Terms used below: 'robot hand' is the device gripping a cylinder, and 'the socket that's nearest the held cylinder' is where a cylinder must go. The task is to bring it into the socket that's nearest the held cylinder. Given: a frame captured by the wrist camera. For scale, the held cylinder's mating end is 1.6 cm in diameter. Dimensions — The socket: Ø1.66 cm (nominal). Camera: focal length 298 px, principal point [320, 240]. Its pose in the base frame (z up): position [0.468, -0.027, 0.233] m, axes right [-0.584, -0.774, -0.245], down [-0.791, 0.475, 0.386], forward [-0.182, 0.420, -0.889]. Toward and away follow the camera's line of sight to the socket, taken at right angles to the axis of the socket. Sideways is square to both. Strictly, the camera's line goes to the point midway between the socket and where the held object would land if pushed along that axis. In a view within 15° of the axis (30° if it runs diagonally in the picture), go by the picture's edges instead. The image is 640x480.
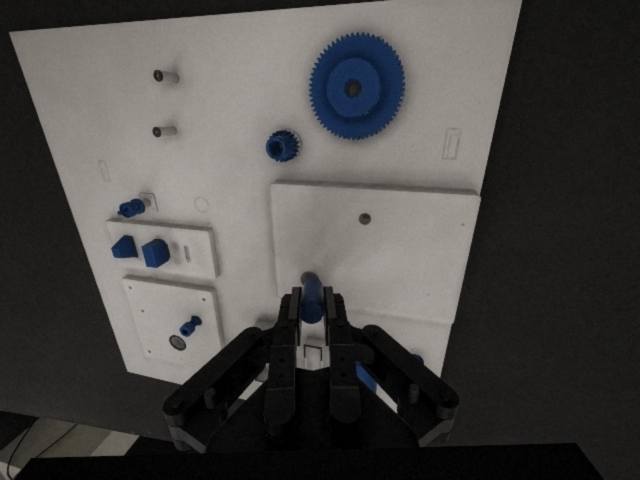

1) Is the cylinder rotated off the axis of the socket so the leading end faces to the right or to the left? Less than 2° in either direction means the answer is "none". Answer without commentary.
Left
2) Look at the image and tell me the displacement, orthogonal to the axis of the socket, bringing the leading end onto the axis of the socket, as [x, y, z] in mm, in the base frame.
[3.5, 4.3, 0.0]
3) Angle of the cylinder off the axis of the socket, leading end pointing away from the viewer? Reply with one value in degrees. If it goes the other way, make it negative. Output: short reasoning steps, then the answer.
Leading end at [313, 287]
30 mm back along its center line: [312, 301]
If it were straight, that would be at [302, 308]
The difference has a component of 9.8 px toward the viewer
At about 1.09 px/mm, that's 9.8 / 1.09 = 9.0 mm
Its rear end leans asin(9.0 / 30) = 17° that way, so its leading end points away from the viewer
Answer: 17
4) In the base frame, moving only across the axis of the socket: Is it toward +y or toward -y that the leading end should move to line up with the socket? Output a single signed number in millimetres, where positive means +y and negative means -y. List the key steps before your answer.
Move to the right ≈ -5.2 mm, along [-0.88, -0.48, 0.00]
Move away from the viewer ≈ 2.1 mm, along [-0.48, 0.88, 0.00]
y: -5.2 × -0.48 + 2.1 × 0.88 = 4.3 mm
Answer: 4.3
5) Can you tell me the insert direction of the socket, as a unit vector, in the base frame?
[0.00, 0.00, -1.00]
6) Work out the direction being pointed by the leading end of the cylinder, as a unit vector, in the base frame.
[-0.03, 0.33, -0.94]
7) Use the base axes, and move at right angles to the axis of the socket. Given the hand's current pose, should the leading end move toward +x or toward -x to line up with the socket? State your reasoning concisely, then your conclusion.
Move to the right ≈ -5.2 mm, along [-0.88, -0.48, 0.00]
Move away from the viewer ≈ 2.1 mm, along [-0.48, 0.88, 0.00]
x: -5.2 × -0.88 + 2.1 × -0.48 = 3.6 mm
Answer: +x
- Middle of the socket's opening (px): [309, 280]
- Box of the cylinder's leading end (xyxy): [303, 277, 322, 296]
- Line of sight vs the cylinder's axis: 20°
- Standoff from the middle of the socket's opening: 9.4 mm
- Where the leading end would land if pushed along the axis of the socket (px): [316, 281]
